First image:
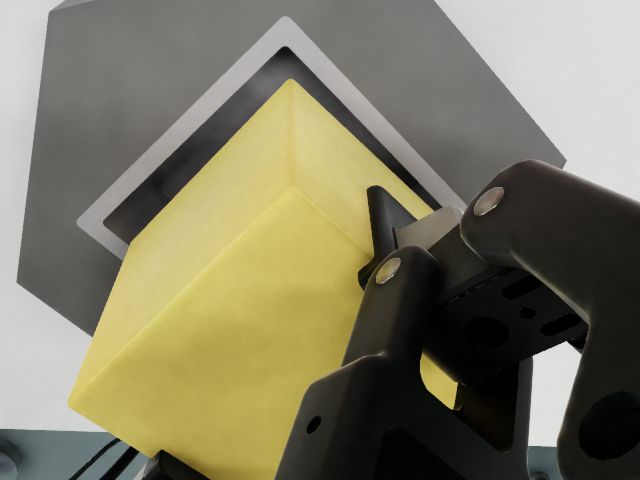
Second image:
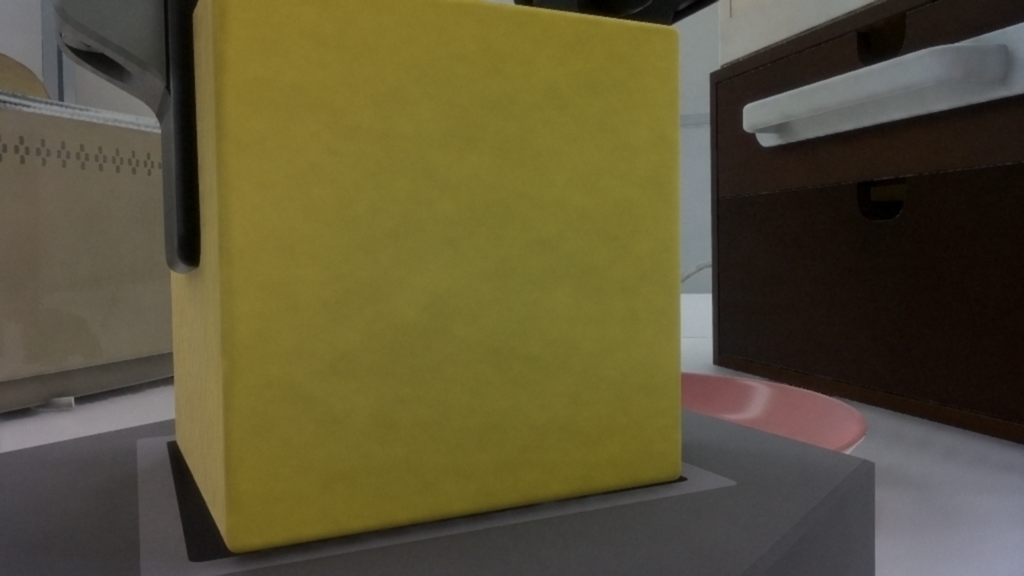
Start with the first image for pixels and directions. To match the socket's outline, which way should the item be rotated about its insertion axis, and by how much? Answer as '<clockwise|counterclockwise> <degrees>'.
clockwise 2.4

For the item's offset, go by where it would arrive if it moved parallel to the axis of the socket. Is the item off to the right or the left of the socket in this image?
The right

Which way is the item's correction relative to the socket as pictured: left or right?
Left

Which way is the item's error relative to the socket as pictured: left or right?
Right

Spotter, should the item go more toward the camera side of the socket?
Yes

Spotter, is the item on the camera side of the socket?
No

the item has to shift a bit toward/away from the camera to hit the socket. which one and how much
toward, 3.4 mm
